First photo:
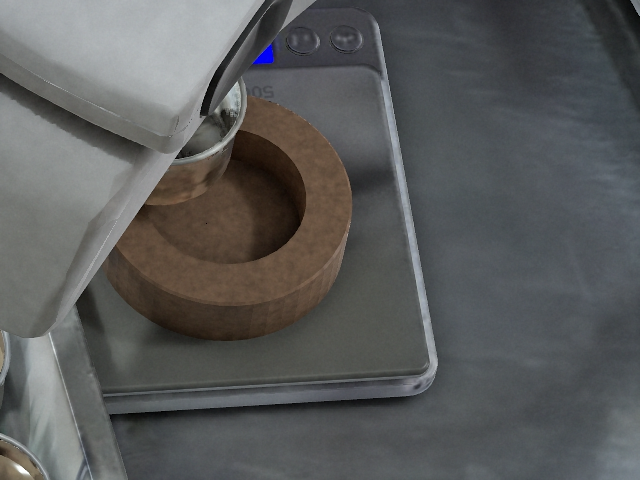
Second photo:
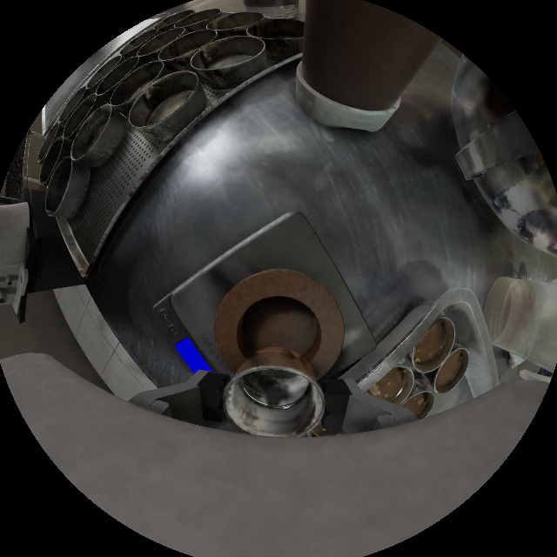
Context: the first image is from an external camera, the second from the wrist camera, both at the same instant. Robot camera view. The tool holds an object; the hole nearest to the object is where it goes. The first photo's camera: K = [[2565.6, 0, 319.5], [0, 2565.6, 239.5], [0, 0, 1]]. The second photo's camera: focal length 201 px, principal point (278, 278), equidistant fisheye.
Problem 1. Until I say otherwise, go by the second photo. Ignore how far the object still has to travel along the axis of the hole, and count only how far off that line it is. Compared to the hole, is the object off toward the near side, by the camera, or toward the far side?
Toward the far side, 21 mm.
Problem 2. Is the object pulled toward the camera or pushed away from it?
pushed
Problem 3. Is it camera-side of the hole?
No.
